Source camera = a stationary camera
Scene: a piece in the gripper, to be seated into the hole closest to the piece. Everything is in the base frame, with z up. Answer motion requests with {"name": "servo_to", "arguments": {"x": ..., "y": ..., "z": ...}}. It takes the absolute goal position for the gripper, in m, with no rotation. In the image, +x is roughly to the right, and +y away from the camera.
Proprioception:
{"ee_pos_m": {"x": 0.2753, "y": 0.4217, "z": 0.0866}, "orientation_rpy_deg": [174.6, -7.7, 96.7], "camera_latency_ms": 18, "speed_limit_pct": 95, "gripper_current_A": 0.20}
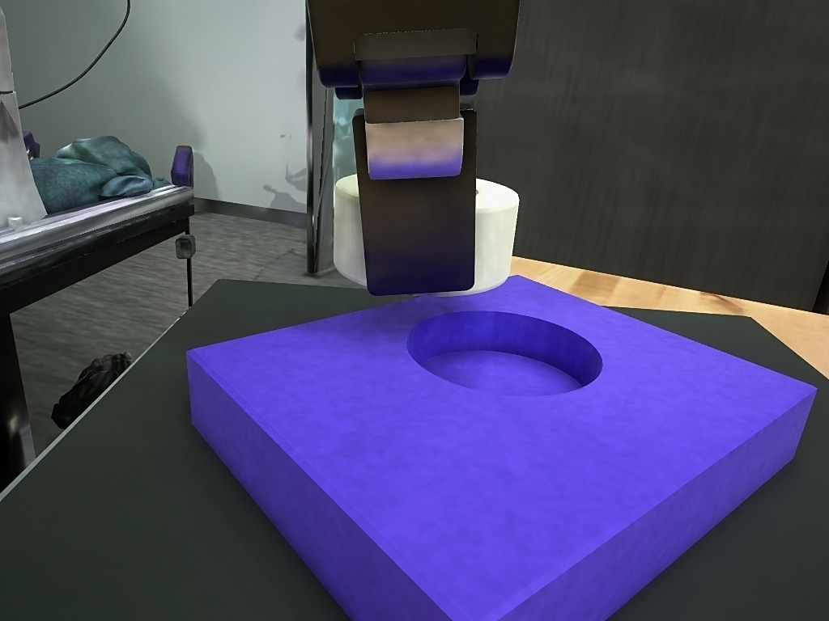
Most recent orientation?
[174.6, -7.7, 96.7]
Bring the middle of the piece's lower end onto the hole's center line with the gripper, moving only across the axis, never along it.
{"name": "servo_to", "arguments": {"x": 0.2965, "y": 0.4083, "z": 0.0866}}
